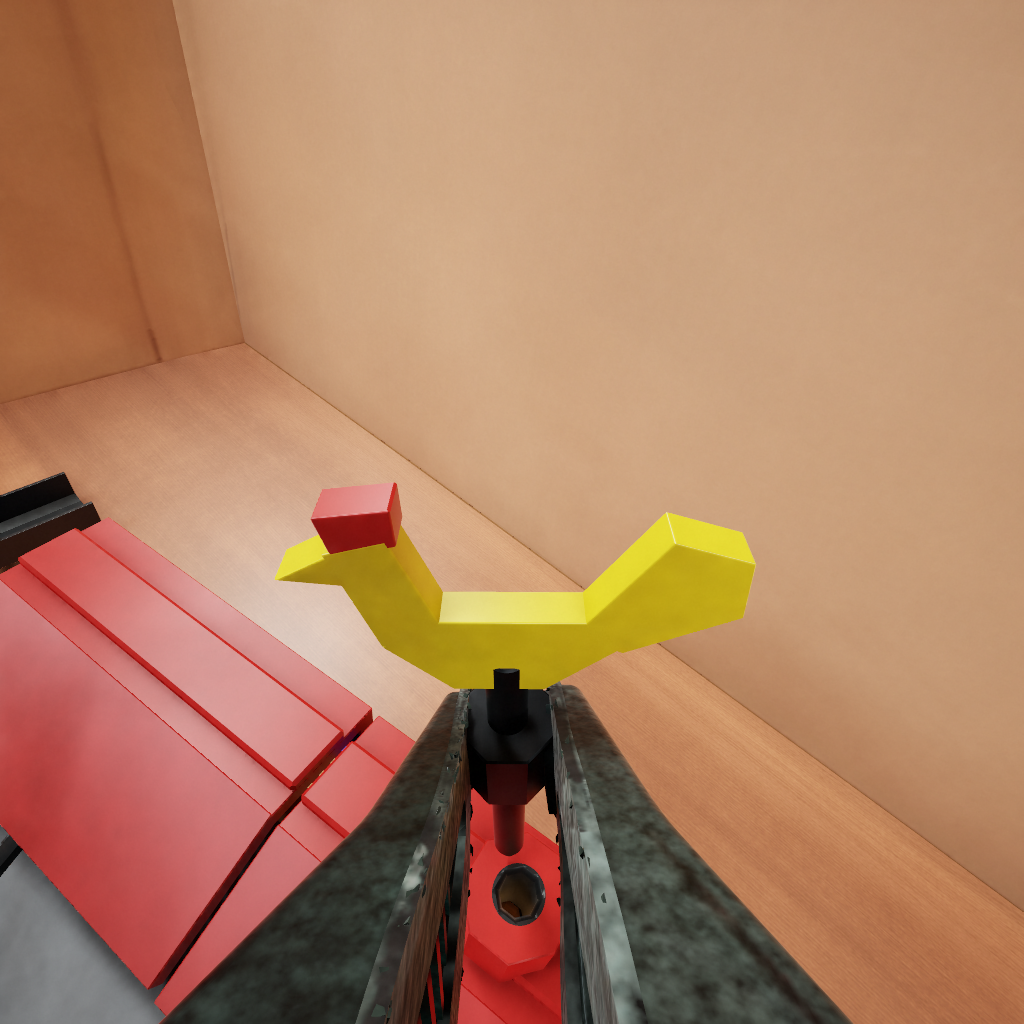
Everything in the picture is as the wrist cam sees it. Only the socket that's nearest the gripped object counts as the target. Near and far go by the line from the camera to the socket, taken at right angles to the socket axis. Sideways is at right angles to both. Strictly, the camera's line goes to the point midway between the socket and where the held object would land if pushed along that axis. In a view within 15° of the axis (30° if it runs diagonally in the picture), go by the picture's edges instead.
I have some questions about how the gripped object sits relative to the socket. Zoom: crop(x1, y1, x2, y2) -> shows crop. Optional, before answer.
crop(430, 780, 620, 970)
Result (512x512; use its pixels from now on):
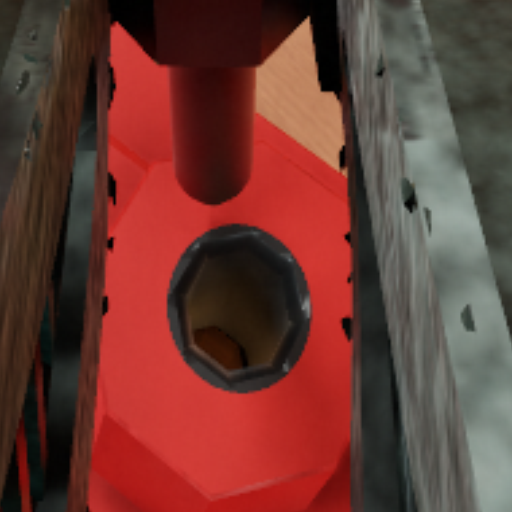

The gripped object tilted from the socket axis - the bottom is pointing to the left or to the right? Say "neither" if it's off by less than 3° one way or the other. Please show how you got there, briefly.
Bottom at [213, 189]
30 mm back along its center line: [211, 20]
If it were straight, that would be at [269, 28]
The difference has a component of 56.8 px to the left
At about 15.86 px/mm, that's 56.8 / 15.86 = 3.6 mm
Its upper end leans asin(3.6 / 30) = 7° that way, so its bottom points to the right
Answer: Right

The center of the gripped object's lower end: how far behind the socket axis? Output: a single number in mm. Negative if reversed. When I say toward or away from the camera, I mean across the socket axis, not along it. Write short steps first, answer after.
Bottom at [213, 189], socket at [239, 305]
Gap along the axis ≈ 2.8 mm
Pushed straight in, it lands at [209, 201]
Its miss has a component of 78.0 px away from the viewer
Scale that way ≈ 14.29 px/mm
Offset = 78.0 / 14.29 = 5.5 mm
Answer: 5.5

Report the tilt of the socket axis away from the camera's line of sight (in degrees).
16°

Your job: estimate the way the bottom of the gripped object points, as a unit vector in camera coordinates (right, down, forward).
[0.00, 0.75, 0.66]

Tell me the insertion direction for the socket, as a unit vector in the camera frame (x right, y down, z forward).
[-0.12, 0.73, 0.67]
